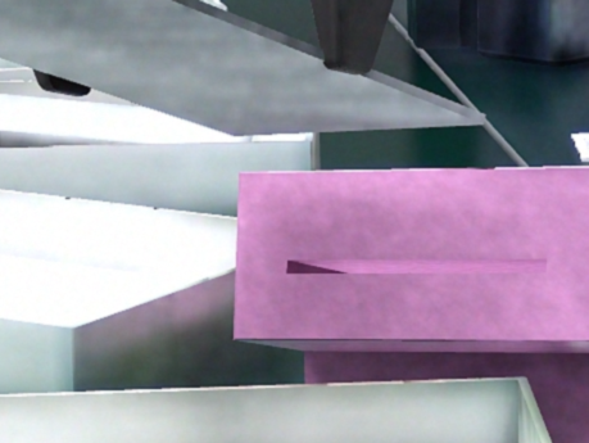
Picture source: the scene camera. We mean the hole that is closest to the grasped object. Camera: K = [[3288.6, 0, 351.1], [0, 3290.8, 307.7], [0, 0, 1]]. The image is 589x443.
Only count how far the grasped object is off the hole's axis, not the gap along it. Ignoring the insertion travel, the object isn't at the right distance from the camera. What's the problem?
It's too far from the camera.

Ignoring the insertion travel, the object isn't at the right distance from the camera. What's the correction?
Bring it closer to the camera.

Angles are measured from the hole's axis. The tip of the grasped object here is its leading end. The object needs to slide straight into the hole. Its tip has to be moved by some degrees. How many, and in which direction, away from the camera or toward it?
5 degrees, away from the camera.

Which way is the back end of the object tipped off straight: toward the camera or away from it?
The back end is tipped away from the camera.

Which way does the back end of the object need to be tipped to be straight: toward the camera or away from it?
The back end needs to be tipped toward the camera.

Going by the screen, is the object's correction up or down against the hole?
The correction is down on the screen.

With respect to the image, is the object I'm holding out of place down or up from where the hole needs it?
up
